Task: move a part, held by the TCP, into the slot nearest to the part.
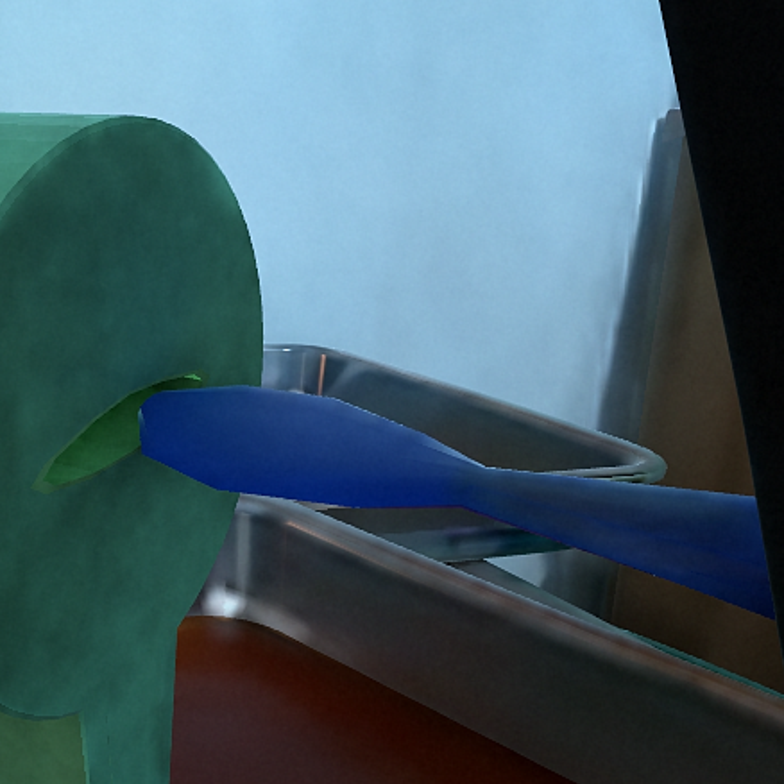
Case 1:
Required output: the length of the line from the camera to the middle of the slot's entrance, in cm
13.8 cm
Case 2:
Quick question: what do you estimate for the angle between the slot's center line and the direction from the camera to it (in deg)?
58
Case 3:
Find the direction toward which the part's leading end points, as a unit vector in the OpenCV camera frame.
[-0.83, -0.19, 0.52]
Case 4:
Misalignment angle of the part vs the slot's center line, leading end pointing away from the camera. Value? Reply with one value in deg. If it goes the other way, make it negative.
-1
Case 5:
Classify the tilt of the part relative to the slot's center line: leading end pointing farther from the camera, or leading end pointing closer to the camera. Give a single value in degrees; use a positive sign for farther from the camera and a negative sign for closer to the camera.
-1
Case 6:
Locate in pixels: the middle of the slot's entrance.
(131, 423)
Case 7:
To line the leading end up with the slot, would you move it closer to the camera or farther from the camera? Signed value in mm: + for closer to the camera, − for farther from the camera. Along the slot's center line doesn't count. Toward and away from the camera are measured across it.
2
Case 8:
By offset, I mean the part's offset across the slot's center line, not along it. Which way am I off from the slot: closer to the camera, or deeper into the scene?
Deeper into the scene.
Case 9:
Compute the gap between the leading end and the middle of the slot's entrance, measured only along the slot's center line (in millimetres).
2
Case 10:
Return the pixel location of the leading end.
(153, 405)
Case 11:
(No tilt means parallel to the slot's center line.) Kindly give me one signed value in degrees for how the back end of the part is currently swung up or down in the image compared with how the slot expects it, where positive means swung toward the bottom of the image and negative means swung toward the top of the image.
+2°
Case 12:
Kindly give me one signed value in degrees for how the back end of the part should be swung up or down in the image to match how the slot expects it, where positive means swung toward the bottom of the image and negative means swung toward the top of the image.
-2°
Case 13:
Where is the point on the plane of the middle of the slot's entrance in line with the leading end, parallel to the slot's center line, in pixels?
(143, 402)
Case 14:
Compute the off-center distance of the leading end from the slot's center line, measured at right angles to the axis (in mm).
4
